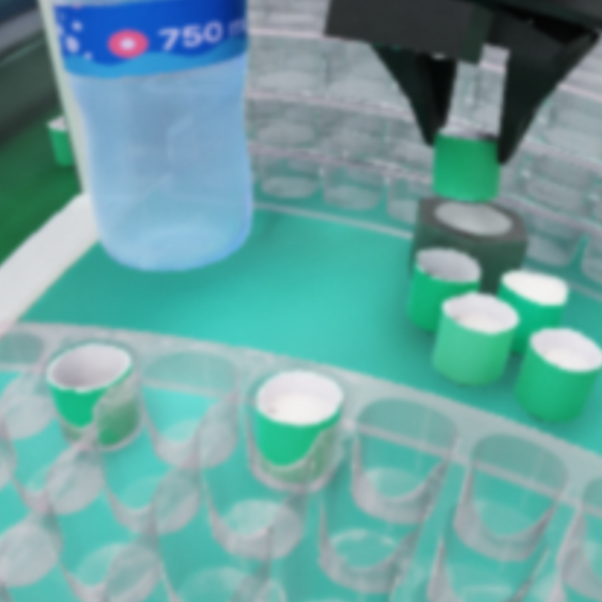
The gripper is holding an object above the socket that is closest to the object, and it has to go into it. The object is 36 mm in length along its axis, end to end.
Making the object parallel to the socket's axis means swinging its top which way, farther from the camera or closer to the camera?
Closer
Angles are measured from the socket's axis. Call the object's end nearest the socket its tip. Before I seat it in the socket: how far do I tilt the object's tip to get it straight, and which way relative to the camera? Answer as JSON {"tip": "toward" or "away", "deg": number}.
{"tip": "away", "deg": 13}
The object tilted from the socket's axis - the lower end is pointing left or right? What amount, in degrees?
Right, 5 degrees
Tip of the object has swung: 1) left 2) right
2
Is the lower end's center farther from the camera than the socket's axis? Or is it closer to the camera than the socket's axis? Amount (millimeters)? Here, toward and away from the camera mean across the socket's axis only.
Can't tell exactly from this view: somewhere between 3 mm closer and 12 mm farther. A closer look or another angle would help.
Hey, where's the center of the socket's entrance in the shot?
(473, 217)
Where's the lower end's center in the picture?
(464, 200)
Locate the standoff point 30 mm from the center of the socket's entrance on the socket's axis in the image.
(484, 167)
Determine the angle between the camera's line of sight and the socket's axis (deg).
63 degrees
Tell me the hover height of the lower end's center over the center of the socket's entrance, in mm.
8 mm
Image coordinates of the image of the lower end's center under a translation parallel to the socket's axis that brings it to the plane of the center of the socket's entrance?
(462, 212)
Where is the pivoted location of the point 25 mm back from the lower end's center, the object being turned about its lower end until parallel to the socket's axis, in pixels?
(473, 158)
